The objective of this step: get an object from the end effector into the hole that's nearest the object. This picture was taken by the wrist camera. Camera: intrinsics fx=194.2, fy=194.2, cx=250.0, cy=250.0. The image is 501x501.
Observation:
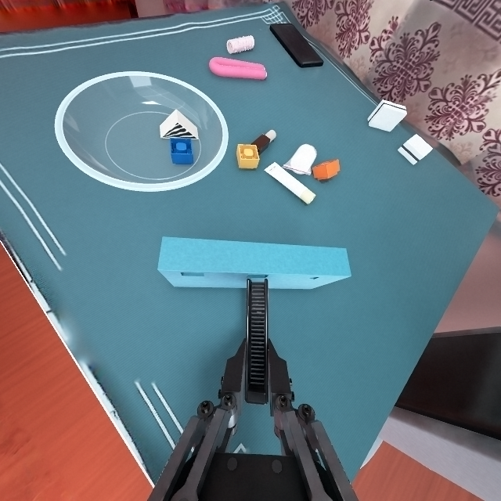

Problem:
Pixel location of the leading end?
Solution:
(257, 279)
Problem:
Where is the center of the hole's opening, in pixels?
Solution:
(257, 276)
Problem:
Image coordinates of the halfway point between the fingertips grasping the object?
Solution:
(256, 338)
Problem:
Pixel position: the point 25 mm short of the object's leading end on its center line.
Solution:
(257, 304)
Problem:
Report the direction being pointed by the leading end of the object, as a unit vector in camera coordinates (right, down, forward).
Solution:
[0.01, -0.97, 0.25]
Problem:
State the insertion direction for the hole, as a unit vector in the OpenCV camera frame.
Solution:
[-0.02, -0.94, 0.34]
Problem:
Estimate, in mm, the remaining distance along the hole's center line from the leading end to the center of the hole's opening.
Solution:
3.5 mm
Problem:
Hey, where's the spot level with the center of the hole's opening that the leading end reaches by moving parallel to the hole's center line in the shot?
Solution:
(257, 275)
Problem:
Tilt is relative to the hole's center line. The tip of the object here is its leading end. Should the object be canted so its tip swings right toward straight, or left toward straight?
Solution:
Left
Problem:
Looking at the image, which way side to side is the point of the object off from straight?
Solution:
Right
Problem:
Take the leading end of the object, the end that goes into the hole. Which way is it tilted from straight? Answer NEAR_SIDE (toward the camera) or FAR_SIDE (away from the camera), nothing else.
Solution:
NEAR_SIDE
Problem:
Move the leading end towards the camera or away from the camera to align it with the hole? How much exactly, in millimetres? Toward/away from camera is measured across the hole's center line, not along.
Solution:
Hard to tell from this view: somewhere between 1.0 mm towards and 19.0 mm away. A closer look or another angle would help.
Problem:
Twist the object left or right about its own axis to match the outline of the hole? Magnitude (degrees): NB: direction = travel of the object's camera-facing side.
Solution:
20 degrees right
